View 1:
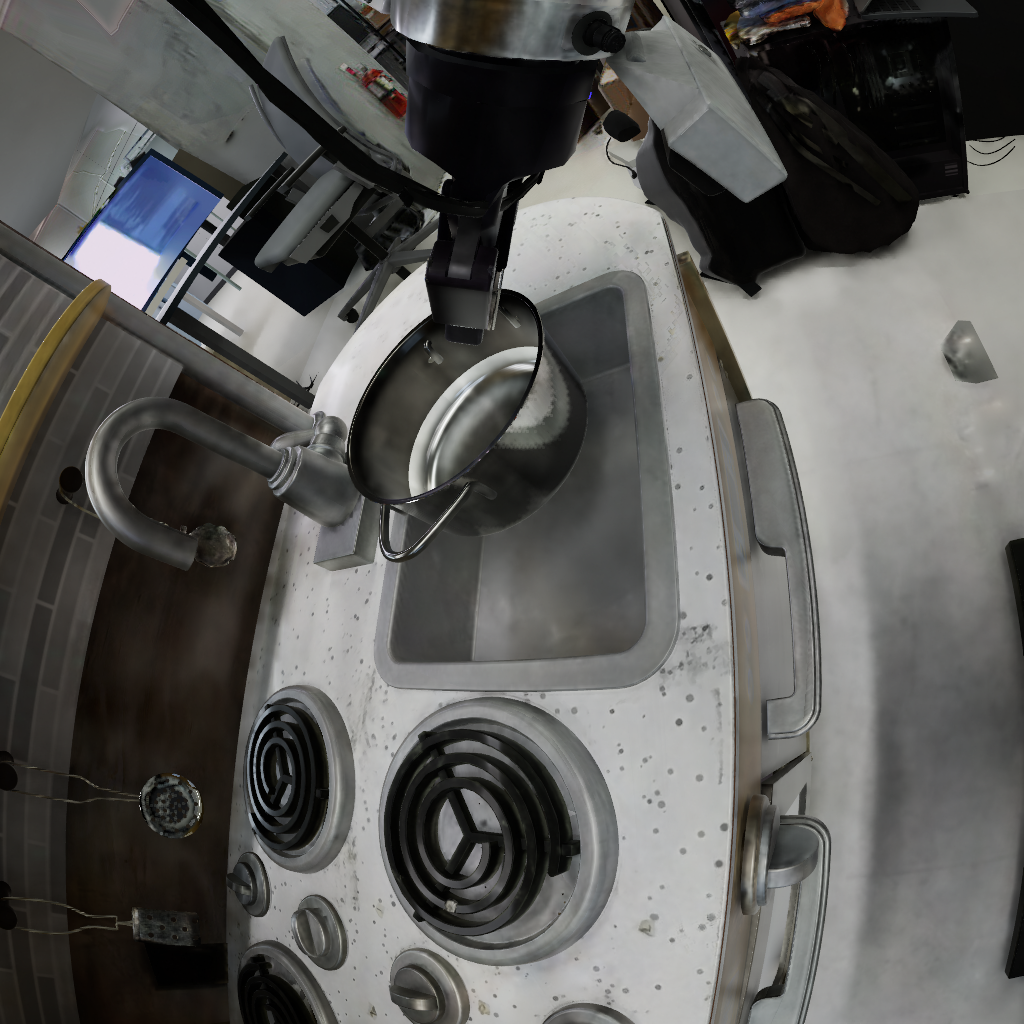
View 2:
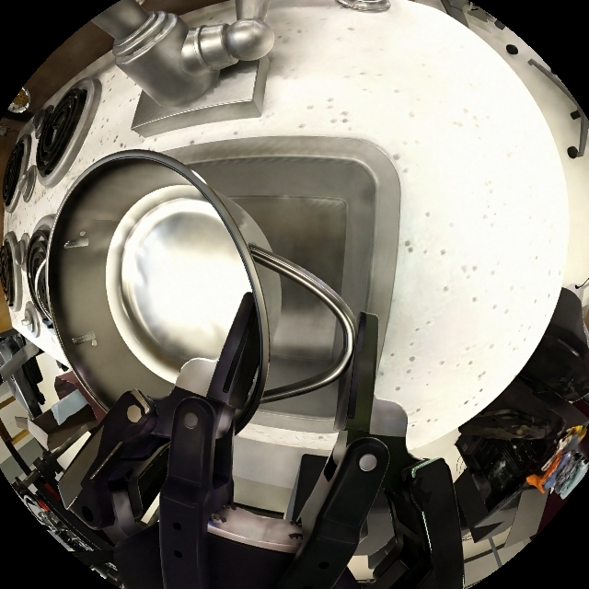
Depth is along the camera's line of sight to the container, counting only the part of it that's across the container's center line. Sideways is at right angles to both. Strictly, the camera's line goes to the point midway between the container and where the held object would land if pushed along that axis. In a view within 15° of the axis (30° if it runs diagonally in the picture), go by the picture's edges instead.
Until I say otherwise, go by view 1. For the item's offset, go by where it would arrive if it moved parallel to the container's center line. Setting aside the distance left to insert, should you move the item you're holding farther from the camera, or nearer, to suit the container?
Nearer
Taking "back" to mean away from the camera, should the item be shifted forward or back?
forward
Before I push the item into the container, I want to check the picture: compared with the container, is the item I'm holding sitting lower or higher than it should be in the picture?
higher
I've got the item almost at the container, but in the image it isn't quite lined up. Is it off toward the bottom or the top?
top
